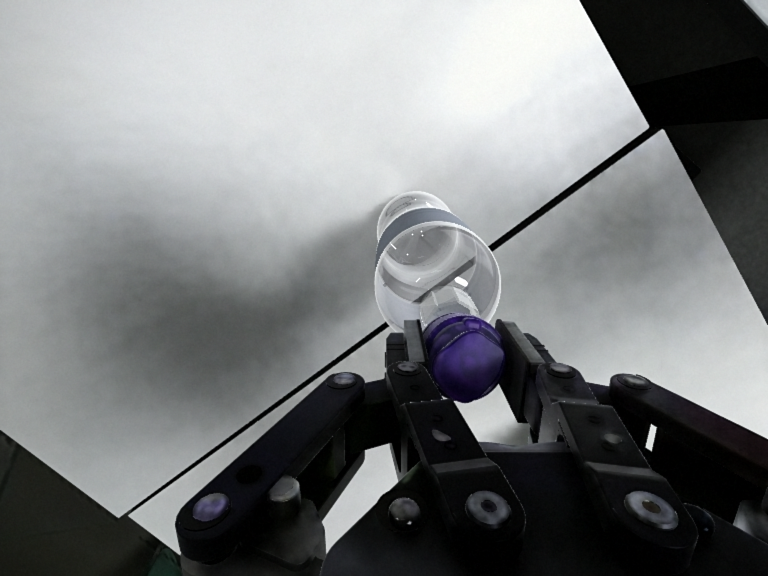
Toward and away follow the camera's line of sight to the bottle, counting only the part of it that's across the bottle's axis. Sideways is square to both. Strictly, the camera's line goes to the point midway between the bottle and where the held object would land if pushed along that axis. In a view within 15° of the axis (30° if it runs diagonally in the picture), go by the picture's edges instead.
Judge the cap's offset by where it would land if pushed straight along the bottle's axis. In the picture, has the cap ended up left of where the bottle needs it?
Yes
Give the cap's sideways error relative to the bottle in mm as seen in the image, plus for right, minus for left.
-2.0 mm
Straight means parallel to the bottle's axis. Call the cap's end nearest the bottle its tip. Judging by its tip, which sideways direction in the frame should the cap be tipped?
Right
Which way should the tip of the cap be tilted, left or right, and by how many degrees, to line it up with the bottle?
Right, 6 degrees
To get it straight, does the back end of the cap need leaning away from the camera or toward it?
Away from the camera
